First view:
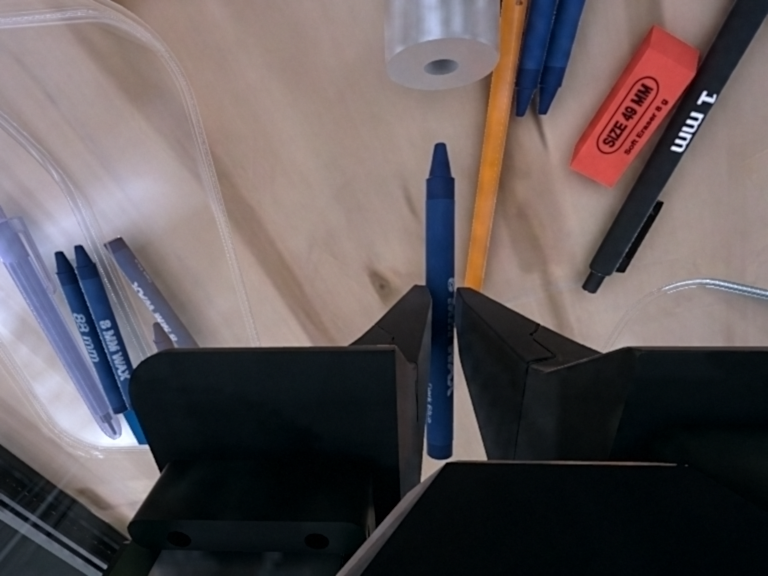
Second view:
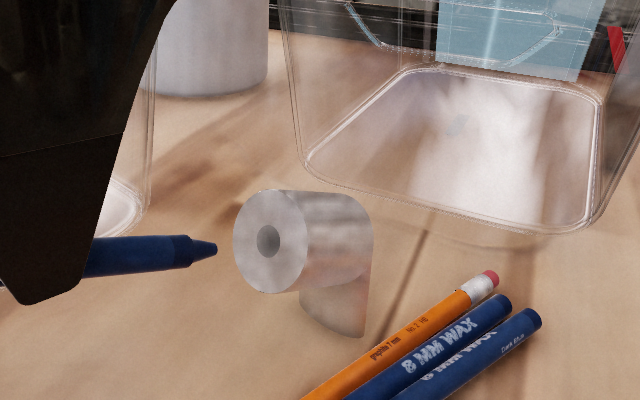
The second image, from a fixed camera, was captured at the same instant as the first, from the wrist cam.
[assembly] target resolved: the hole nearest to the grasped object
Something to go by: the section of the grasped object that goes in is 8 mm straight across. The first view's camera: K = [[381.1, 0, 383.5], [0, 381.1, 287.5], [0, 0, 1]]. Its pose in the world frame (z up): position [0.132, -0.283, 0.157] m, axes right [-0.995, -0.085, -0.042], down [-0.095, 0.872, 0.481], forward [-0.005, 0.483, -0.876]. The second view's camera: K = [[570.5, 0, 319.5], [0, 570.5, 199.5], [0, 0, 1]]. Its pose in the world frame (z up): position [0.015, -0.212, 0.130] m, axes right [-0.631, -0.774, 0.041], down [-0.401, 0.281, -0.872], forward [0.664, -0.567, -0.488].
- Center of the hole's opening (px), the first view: (441, 67)
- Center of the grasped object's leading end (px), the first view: (440, 143)
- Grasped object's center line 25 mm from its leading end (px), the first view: (440, 237)
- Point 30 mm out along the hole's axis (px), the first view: (441, 186)
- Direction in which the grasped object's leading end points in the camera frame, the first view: [-0.02, -0.99, -0.13]
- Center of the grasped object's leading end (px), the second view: (214, 249)
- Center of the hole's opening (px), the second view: (268, 241)
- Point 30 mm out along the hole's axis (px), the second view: (178, 245)
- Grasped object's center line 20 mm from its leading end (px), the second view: (144, 254)
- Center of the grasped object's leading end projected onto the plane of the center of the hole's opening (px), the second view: (265, 246)
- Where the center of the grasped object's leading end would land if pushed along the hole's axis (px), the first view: (439, 70)
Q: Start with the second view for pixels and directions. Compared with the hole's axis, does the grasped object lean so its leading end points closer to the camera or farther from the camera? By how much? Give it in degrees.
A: 1 degree closer
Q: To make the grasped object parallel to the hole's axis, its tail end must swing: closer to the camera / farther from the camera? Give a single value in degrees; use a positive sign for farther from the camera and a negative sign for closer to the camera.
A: -1
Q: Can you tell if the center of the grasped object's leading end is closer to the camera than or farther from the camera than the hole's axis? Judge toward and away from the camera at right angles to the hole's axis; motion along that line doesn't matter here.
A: Farther
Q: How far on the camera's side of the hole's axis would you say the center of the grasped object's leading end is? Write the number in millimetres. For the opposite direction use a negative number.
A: -1
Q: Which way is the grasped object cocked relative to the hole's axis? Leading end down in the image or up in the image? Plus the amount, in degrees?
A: 1 degree up
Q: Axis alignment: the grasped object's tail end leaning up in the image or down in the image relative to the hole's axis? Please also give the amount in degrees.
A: 1 degree down
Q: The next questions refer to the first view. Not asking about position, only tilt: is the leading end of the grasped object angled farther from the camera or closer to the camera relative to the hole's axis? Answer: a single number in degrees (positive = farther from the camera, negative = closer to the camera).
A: -1
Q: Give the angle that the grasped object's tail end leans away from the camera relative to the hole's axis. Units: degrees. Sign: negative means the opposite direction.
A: 1
